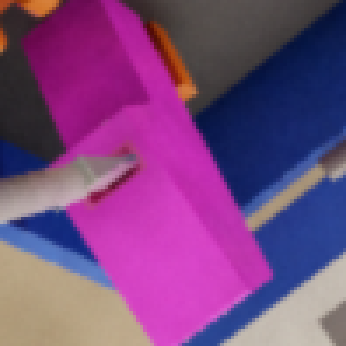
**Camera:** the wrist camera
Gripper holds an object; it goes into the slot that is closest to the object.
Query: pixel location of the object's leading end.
[118, 170]
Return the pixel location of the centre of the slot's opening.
[109, 175]
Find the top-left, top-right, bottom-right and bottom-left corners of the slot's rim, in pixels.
[78, 182], [125, 145], [141, 167], [93, 204]
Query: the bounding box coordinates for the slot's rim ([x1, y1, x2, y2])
[78, 145, 141, 204]
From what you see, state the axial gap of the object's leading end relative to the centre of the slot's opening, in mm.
2.4 mm
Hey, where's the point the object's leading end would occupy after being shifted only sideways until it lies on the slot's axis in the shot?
[104, 176]
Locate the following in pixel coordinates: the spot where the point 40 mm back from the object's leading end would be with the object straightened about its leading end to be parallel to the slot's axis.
[32, 194]
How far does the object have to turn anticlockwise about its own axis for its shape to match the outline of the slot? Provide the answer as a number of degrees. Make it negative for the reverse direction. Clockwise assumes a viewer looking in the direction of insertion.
0
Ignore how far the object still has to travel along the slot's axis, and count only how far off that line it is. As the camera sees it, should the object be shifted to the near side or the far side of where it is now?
the far side
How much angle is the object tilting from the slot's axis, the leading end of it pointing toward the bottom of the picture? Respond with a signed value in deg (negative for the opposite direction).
0
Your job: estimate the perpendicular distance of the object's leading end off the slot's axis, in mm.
2.8 mm
